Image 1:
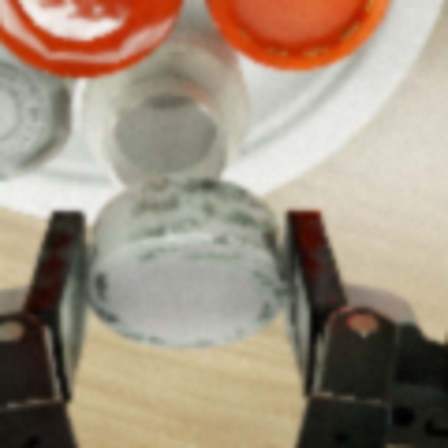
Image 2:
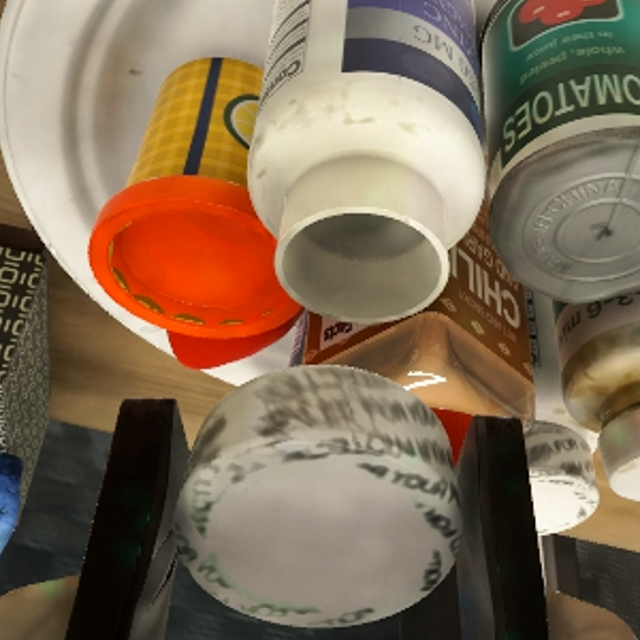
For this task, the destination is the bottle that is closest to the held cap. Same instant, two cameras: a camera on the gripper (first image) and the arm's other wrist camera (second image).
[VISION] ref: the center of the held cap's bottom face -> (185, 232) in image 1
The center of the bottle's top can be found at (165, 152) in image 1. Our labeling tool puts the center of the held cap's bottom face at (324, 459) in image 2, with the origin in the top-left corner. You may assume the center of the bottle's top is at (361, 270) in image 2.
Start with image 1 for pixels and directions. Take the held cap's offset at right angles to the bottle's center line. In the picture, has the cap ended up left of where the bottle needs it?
No
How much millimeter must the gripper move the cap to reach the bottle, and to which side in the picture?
4.2 mm to the left
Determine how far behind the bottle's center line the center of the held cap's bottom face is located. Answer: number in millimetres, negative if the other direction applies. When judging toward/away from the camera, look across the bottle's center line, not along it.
-0.3
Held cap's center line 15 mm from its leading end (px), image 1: (186, 291)
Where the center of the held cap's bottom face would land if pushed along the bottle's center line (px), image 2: (338, 270)
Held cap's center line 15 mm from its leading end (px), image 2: (320, 533)
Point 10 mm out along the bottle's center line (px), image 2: (359, 314)
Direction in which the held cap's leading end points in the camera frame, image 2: [-0.02, -0.59, 0.81]
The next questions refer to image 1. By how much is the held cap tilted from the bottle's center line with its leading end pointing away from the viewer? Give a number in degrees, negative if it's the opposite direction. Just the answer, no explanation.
-19
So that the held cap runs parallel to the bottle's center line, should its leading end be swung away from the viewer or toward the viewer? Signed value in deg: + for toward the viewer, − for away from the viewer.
-19
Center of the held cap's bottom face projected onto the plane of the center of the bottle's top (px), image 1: (182, 150)
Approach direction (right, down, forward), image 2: [0.02, -0.82, 0.57]
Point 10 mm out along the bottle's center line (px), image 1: (165, 170)
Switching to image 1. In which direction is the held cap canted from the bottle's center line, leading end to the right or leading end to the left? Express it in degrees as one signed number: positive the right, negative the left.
0
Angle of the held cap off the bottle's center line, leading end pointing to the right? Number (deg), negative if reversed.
0
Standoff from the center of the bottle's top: 38.1 mm
